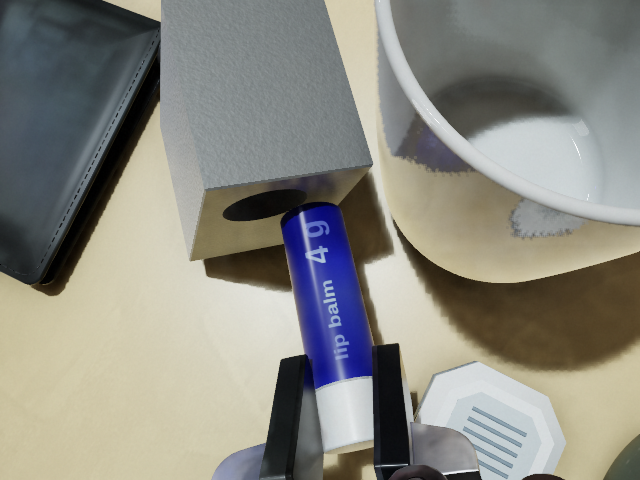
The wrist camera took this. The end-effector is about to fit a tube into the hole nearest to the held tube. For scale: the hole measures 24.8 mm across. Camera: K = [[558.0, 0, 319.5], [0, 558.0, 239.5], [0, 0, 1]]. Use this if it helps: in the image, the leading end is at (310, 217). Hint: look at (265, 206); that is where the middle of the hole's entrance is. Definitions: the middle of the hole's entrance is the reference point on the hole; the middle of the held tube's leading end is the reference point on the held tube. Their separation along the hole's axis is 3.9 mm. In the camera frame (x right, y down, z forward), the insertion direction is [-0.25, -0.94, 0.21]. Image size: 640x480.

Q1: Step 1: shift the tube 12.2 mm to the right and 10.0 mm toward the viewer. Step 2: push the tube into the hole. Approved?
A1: No. That move goes the wrong way. Tilt the tube's tail end 3.1 deg to the right and 14.2 deg away from the viewer, pivoting on its leading end. Shift the tube 12.2 mm to the left and 10.0 mm toward the viewer. Then guide it straight in.
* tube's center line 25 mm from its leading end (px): (327, 292)
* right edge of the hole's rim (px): (307, 195)
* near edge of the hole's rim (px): (260, 193)
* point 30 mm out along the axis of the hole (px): (290, 307)
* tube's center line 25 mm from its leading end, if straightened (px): (332, 296)
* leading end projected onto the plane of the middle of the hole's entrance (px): (307, 205)
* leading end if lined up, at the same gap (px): (268, 218)
